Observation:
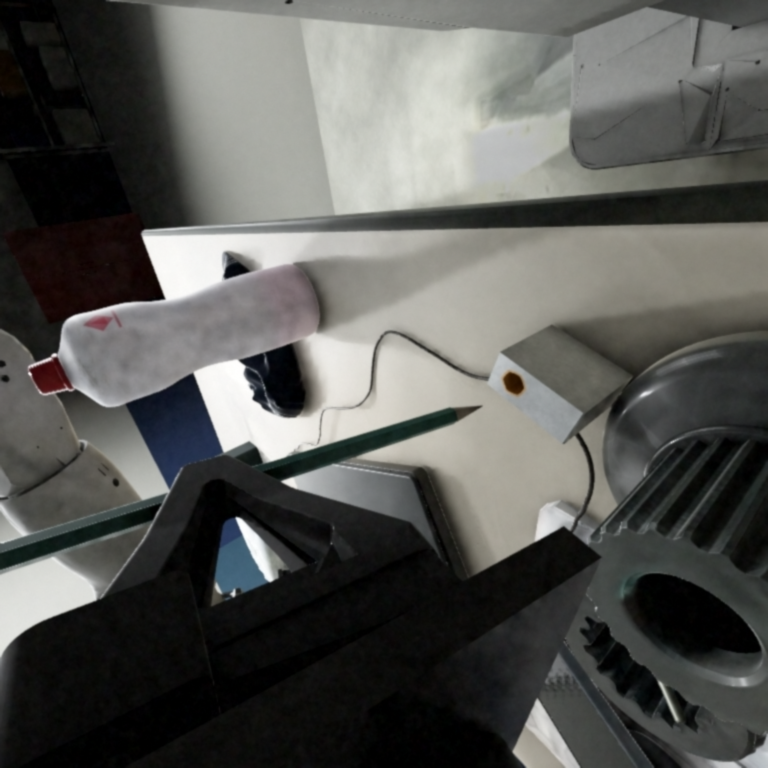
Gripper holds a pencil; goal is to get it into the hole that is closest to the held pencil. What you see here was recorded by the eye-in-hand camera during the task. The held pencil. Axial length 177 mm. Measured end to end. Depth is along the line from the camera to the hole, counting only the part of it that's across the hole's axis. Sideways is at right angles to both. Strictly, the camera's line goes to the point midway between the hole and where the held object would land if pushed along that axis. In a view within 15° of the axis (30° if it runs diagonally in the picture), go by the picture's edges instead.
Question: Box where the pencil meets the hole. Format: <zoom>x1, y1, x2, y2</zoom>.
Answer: <zoom>430, 330, 580, 480</zoom>
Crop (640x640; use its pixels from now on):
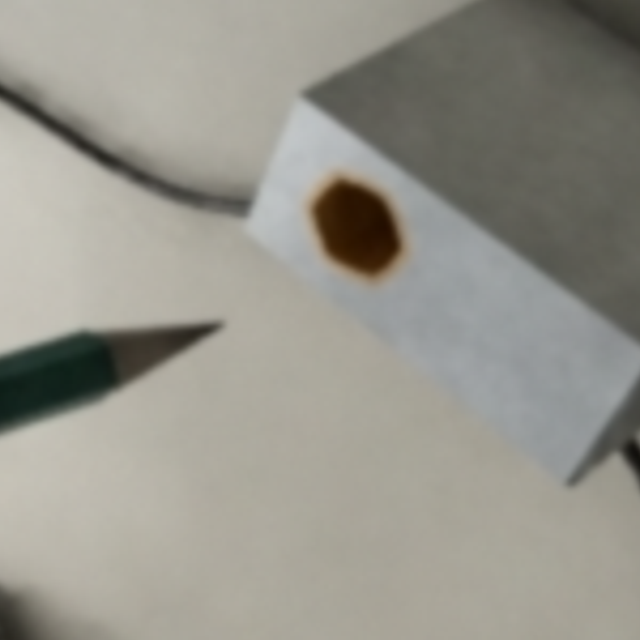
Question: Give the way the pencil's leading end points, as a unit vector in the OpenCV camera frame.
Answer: [0.84, -0.20, 0.50]
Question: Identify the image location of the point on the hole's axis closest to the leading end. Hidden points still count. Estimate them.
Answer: (174, 337)
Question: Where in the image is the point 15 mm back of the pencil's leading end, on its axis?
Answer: (118, 357)
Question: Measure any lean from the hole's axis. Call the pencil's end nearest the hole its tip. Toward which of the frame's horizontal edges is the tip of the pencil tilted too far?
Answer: Toward the bottom edge
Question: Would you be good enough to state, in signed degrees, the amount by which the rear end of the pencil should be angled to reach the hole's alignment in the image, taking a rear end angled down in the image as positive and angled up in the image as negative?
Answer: +10.4°
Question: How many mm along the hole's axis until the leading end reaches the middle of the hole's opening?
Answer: 32.2 mm
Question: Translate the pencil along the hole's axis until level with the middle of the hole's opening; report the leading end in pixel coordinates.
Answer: (409, 210)
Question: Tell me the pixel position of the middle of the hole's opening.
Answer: (355, 227)
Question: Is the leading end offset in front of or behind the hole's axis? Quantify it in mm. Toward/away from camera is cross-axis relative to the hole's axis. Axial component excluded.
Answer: 8.3 mm in front
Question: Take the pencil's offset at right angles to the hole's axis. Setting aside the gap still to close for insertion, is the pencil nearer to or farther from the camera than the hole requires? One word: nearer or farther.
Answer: nearer
